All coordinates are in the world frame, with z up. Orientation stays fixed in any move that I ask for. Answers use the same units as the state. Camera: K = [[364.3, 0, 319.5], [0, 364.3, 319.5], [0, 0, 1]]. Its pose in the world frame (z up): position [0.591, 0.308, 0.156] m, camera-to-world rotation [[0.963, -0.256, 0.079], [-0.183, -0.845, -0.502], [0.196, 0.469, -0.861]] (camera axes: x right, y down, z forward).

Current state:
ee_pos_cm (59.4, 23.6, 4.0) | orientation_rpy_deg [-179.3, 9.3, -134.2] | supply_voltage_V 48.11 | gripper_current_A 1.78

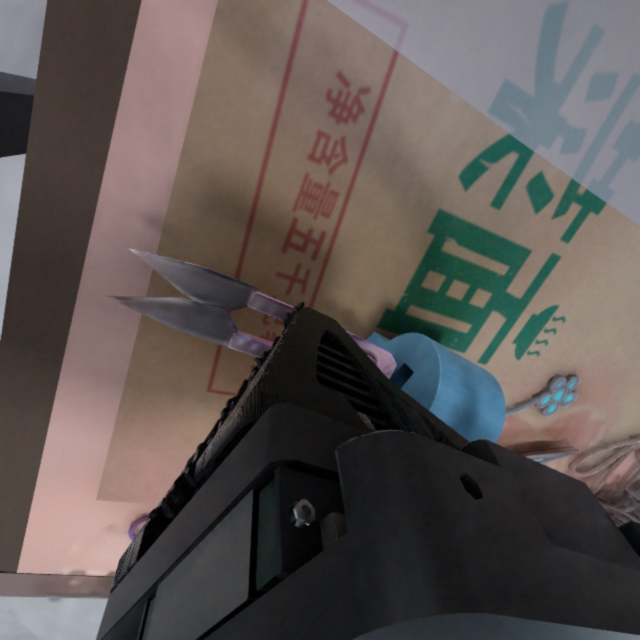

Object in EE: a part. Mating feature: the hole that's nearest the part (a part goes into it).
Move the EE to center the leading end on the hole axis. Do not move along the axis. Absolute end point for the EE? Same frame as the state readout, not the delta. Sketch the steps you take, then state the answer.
Now at (59.4, 23.6, 4.0)
Move by (-0.1, -0.1, 0.5)
x: 59.4 - 0.1 = 59.3
y: 23.6 - 0.1 = 23.5
z: 4.0 + 0.5 = 4.5
=> (59.3, 23.5, 4.5)
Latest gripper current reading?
1.78 A
